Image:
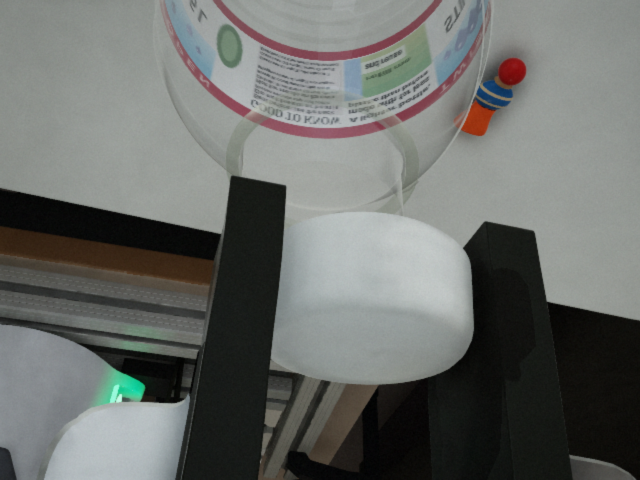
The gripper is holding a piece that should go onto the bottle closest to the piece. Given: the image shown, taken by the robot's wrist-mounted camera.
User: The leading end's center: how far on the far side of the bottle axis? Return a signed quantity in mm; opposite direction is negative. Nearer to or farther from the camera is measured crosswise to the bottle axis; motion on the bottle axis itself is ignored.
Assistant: 5.5
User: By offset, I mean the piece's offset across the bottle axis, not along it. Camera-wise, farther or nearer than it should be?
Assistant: Farther
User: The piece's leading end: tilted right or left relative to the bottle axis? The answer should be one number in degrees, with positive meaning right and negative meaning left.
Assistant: 1.4
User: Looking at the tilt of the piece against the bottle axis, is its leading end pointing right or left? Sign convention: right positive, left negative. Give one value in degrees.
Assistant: 1.4
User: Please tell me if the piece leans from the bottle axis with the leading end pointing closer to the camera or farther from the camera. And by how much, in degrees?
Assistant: closer, 8.2 degrees
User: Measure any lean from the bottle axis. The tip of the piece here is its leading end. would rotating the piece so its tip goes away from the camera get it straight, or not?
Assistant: yes
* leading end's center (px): (363, 270)
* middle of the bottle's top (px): (319, 224)
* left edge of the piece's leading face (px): (259, 266)
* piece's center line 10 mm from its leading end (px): (361, 338)
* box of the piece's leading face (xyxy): [259, 209, 470, 316]
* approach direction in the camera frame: [0.04, -0.75, 0.66]
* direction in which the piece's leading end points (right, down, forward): [0.06, -0.84, 0.54]
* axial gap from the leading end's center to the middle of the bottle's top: 3.4 mm
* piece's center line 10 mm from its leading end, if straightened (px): (364, 333)
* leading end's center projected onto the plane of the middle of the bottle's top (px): (363, 251)
